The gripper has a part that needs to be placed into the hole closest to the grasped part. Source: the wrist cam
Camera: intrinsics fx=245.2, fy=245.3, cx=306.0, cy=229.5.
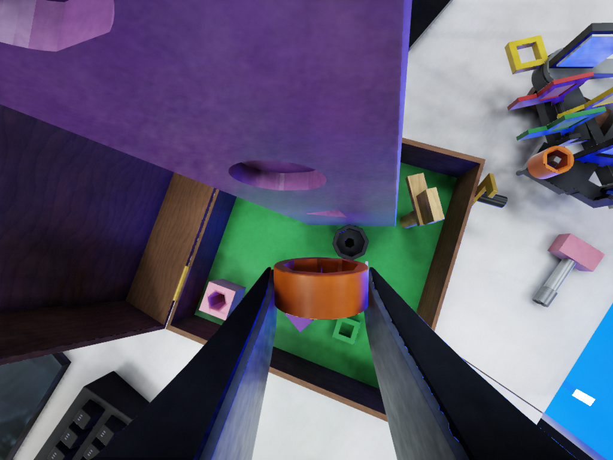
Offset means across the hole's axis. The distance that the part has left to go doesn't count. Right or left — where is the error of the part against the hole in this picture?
Right

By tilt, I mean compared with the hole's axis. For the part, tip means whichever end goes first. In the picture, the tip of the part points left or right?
left

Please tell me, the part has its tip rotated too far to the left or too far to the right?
Too far to the left.

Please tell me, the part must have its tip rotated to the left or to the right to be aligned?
To the right.

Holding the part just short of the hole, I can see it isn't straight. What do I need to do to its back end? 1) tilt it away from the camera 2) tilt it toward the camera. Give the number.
2

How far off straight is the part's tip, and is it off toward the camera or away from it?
8°, toward the camera

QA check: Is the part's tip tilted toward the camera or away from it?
The tip is tilted 8° toward the camera.
